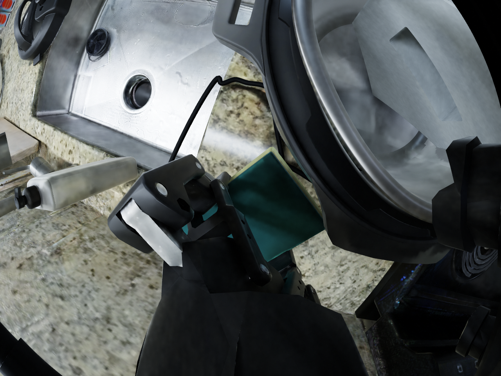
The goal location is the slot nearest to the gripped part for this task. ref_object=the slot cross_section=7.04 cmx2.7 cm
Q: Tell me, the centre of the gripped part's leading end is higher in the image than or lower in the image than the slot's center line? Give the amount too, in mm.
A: Lower, 0.1 mm
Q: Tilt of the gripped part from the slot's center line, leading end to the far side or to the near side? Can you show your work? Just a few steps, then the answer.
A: If it were straight, the gripped part would be seen about 95° from end-on
It's seen about 99° from end-on
Its tail end leans 99 - 95 = 4° to the far side, so its leading end points to the near side
Answer: Near side
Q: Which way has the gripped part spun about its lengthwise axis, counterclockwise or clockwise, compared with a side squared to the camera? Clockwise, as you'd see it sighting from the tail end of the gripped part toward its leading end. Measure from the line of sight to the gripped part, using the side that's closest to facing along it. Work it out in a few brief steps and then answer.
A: Across its leading end, its midline runs from (271, 147) to (326, 218)
Square to the camera, that would run from (274, 146) to (327, 225)
So it's rolled about 21° clockwise
Answer: Clockwise
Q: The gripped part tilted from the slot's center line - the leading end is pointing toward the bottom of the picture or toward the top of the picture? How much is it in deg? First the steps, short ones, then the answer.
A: Leading end at (301, 185)
30 mm back along its center line: (268, 208)
If it were straight, that would be at (269, 210)
The difference has a component of 2.5 px toward the top of the picture
At about 1.35 px/mm, that's 2.5 / 1.35 = 1.9 mm
Its tail end leans asin(1.9 / 30) = 4° that way, so its leading end points toward the bottom of the picture
Answer: Down, 4 degrees
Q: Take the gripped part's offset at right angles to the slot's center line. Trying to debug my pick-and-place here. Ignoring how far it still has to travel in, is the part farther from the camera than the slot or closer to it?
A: Farther
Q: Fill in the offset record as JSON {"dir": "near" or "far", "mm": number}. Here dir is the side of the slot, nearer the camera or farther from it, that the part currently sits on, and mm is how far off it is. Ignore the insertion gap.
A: {"dir": "far", "mm": 24.3}
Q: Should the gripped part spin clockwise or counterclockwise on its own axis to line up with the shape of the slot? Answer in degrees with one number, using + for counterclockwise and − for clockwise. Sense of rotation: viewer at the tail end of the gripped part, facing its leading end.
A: +5
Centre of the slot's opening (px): (427, 77)
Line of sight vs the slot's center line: 51 degrees
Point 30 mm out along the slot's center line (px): (402, 100)
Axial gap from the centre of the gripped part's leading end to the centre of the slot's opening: 118.1 mm
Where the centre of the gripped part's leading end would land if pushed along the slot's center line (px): (414, 89)
